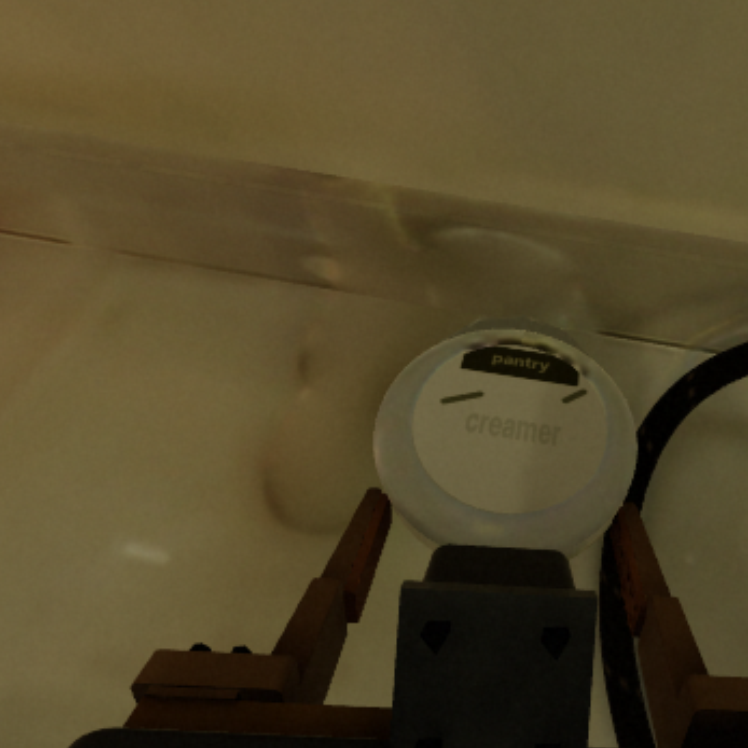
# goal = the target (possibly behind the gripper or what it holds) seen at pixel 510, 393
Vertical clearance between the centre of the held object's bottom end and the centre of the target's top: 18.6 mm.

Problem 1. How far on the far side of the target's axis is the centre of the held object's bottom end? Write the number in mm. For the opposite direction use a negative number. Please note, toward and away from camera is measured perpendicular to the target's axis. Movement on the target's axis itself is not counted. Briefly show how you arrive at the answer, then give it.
Lower end at [507, 444], target at [510, 393]
Gap along the axis ≈ 18.6 mm
Pushed straight on, it lands at [506, 459]
Its miss has a component of 65.4 px towards the camera
Scale that way ≈ 2.32 px/mm
Offset = 65.4 / 2.32 = 28.2 mm
Final answer: -28.2

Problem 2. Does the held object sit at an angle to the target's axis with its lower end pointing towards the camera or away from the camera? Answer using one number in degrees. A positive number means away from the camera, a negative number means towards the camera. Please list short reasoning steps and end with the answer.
If it were straight, the held object would be seen about 18° from end-on
It's seen about 29° from end-on
Its upper end leans 29 - 18 = 11° away from the camera, so its lower end points towards the camera
Final answer: -11
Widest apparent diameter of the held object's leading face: 248 px
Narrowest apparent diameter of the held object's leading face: 223 px
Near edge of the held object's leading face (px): [495, 577]
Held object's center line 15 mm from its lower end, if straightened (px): [509, 430]
